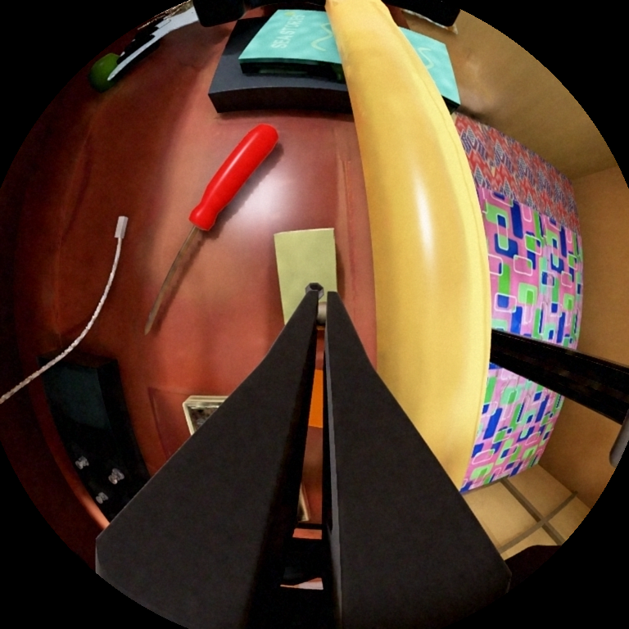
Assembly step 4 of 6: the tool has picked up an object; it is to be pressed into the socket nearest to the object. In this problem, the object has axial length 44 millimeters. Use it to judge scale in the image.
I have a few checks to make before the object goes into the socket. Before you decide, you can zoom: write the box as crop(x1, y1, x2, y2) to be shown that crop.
crop(260, 250, 380, 370)
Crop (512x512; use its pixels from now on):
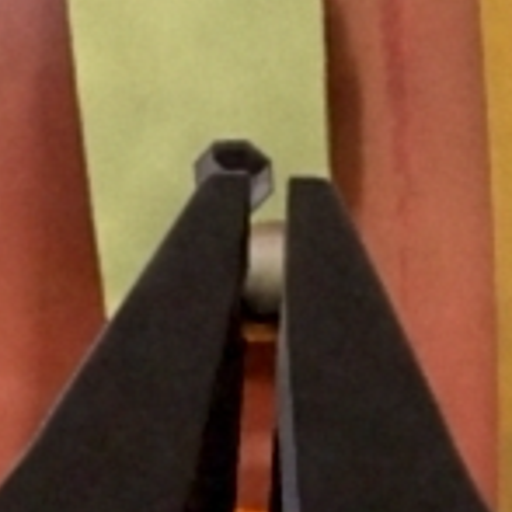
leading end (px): (270, 255)
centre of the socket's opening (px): (233, 177)
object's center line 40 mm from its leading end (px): (261, 310)
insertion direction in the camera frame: [0.09, -0.39, 0.92]
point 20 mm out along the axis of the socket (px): (218, 230)
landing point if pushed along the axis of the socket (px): (282, 171)
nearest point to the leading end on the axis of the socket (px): (208, 263)
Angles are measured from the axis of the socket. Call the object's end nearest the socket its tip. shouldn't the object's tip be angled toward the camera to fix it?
yes
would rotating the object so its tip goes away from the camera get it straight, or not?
no
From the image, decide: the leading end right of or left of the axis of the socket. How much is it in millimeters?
right, 6.2 mm
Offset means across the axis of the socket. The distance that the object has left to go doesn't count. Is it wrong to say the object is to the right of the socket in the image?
No
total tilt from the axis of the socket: 17 degrees
